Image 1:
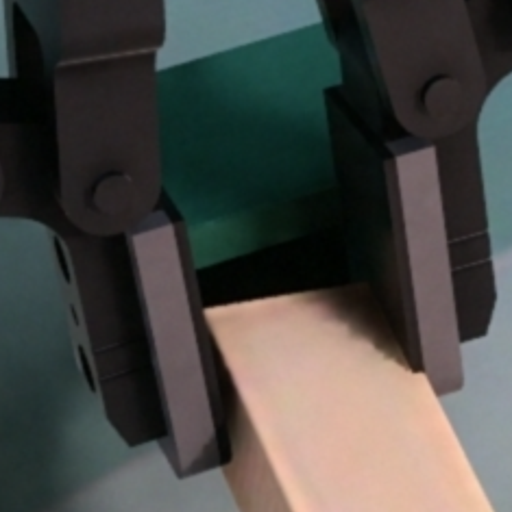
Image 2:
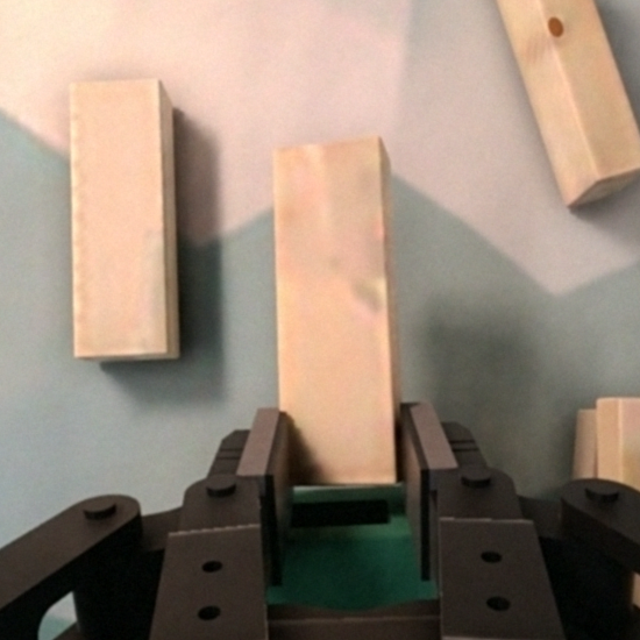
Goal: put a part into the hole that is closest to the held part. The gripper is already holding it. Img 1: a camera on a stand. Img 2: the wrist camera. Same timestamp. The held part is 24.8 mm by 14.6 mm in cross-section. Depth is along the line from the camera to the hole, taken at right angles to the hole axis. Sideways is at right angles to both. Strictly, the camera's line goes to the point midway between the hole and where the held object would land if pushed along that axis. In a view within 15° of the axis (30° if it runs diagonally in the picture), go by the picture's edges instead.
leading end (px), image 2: (345, 484)
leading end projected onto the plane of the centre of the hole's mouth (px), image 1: (262, 299)
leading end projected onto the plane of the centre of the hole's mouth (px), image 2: (346, 511)

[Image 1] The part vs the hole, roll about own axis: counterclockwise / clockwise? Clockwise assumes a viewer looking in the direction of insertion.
clockwise
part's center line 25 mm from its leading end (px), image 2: (341, 369)
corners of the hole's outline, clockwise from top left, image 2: (273, 503), (386, 499), (392, 523), (268, 528)
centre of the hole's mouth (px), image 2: (330, 513)

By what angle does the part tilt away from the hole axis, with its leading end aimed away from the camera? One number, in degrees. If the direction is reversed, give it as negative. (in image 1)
-13.6

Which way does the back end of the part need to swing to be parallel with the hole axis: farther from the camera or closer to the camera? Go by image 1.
closer
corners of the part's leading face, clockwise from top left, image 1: (199, 306), (378, 276), (355, 348), (179, 379)

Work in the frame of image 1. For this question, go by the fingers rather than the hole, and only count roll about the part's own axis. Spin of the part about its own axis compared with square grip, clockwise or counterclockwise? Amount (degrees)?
12.1° clockwise
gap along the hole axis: 6.3 mm
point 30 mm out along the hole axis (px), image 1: (372, 429)
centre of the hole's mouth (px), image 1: (288, 288)
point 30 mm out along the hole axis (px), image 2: (324, 377)
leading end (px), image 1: (279, 327)

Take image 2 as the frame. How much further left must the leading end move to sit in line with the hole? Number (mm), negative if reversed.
3.6

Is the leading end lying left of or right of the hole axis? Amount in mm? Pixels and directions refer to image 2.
3.6 mm right
